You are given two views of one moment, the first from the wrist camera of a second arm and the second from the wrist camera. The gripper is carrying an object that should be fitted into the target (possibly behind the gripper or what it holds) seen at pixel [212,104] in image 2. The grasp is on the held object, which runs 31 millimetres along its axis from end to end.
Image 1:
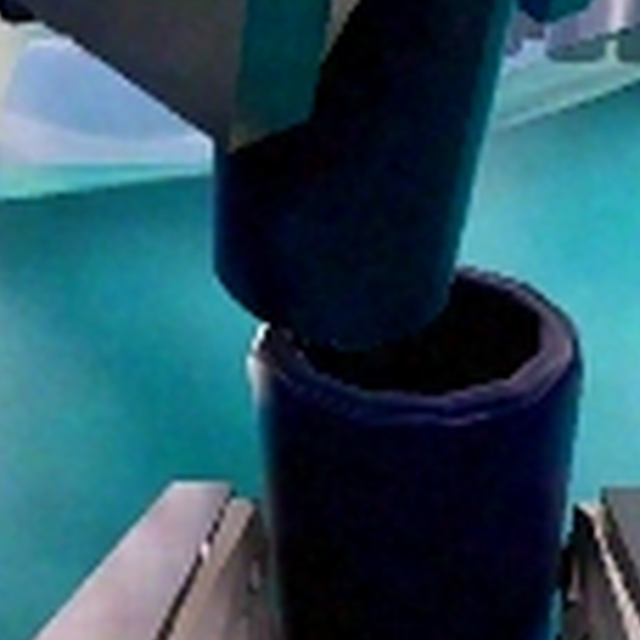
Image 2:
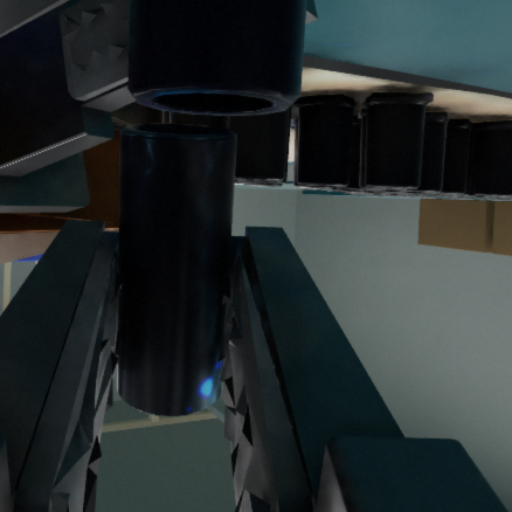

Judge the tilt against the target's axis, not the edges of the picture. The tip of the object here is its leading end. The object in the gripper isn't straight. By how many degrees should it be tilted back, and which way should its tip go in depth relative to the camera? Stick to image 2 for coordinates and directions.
12.4°, tip away from the camera

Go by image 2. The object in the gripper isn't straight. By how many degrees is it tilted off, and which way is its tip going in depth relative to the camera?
12.4°, tip toward the camera

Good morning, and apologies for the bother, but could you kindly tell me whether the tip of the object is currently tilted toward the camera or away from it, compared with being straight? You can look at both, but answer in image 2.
Toward

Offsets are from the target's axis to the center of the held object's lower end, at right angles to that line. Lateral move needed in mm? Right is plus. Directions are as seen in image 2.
3.6 mm

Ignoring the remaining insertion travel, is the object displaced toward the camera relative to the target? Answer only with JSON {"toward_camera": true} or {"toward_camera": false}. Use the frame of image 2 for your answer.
{"toward_camera": true}
